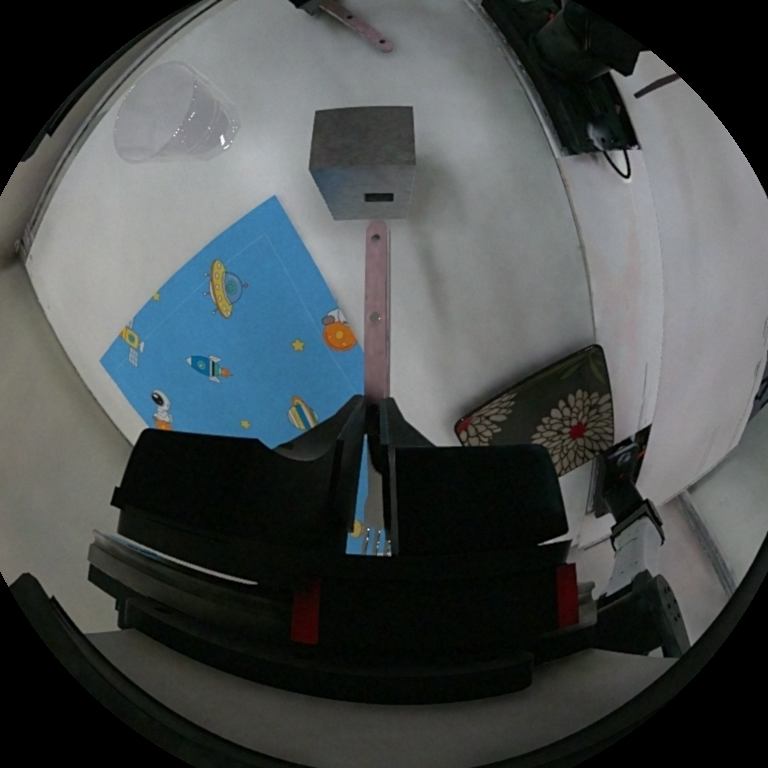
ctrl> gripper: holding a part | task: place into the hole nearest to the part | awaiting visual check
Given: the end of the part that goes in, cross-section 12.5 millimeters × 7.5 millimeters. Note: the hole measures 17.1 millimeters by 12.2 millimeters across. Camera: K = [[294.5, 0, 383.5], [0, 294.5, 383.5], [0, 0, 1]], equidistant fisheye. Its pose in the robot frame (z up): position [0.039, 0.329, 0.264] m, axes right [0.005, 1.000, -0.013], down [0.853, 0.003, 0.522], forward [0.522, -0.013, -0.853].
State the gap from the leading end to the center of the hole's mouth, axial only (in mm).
16 mm
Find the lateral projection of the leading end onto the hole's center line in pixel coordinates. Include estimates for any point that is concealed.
(378, 221)
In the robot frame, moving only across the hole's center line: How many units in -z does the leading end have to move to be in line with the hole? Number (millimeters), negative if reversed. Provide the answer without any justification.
-3
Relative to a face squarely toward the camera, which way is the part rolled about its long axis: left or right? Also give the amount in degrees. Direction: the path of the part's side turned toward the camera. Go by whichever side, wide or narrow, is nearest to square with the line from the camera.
left, 25°
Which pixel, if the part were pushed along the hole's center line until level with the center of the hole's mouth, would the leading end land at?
(378, 200)
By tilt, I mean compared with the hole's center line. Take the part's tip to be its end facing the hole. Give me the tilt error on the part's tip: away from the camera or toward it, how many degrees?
Away from the camera, 12°
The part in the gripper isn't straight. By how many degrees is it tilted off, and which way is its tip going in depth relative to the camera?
12°, tip away from the camera
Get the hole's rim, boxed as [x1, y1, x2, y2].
[362, 192, 394, 202]
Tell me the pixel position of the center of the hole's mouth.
(378, 197)
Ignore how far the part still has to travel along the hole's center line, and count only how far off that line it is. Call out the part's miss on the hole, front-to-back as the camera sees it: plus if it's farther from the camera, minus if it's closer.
+4 mm
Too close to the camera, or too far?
Too far.
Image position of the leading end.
(378, 224)
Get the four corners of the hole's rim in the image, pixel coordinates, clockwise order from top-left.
(362, 193), (394, 192), (393, 201), (364, 202)
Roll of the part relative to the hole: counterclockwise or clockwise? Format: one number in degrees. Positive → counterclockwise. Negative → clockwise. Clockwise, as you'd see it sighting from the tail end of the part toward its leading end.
23
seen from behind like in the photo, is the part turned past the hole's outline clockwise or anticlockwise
anticlockwise
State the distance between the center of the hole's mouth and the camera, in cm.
17.9 cm
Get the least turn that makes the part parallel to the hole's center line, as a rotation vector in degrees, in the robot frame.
[0, 12, 0]
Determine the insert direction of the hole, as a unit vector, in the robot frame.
[-0.93, 0.00, -0.36]
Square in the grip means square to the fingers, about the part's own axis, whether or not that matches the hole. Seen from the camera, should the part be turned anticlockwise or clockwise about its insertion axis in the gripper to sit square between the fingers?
Clockwise
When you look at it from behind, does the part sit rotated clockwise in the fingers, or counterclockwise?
counterclockwise
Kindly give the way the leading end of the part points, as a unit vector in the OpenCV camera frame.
[0.00, -1.00, 0.04]
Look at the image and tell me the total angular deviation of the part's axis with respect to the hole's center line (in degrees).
12°
